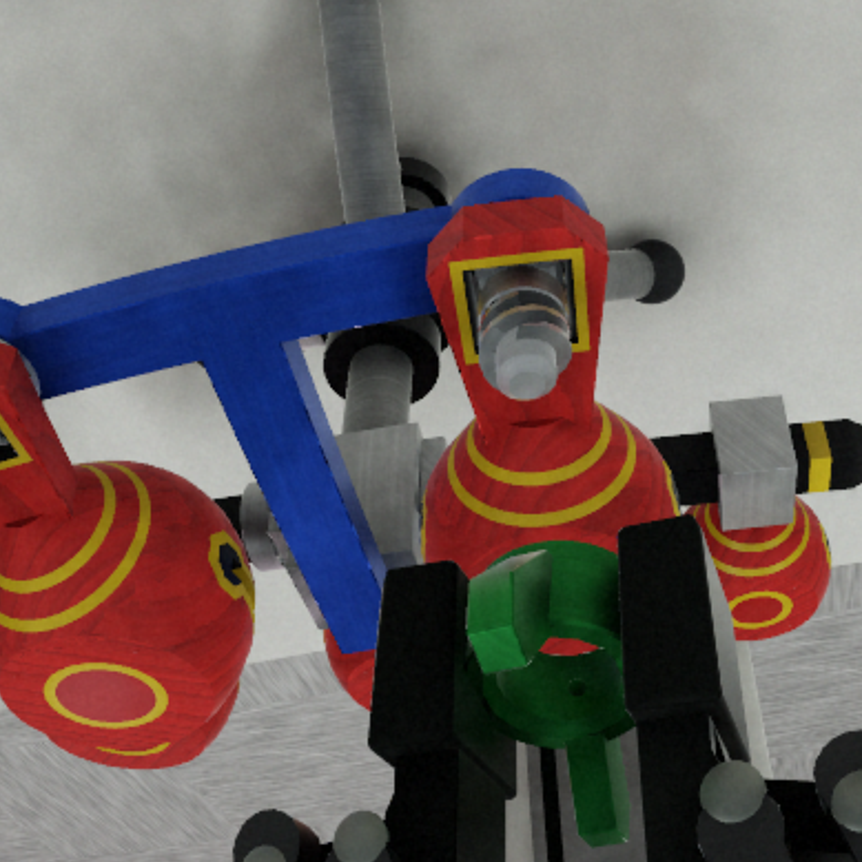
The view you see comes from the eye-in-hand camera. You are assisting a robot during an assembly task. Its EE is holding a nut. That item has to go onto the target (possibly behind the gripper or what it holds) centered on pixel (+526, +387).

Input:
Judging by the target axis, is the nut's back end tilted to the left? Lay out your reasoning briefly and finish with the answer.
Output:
Leading end at (563, 605)
10 mm back along its center line: (559, 682)
If it were straight, that would be at (570, 692)
The difference has a component of 10.6 px to the left
At about 10.76 px/mm, that's 10.6 / 10.76 = 1.0 mm
Its back end leans asin(1.0 / 10) = 6° that way, so its leading end points to the right
Answer: Yes
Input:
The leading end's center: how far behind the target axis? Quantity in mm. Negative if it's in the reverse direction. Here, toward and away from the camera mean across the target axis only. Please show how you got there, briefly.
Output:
Leading end at (563, 605), target at (526, 387)
Gap along the axis ≈ 29.0 mm
Pushed straight on, it lands at (550, 401)
Its miss has a component of 15.5 px away from the viewer
Scale that way ≈ 6.36 px/mm
Offset = 15.5 / 6.36 = 2.4 mm
Answer: 2.4
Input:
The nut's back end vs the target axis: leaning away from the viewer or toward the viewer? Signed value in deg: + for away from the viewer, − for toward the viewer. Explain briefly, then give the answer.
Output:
Leading end at (563, 605)
10 mm back along its center line: (559, 682)
If it were straight, that would be at (570, 692)
The difference has a component of 9.2 px toward the viewer
At about 5.66 px/mm, that's 9.2 / 5.66 = 1.6 mm
Its back end leans asin(1.6 / 10) = 9° that way, so its leading end points away from the viewer
Answer: -9
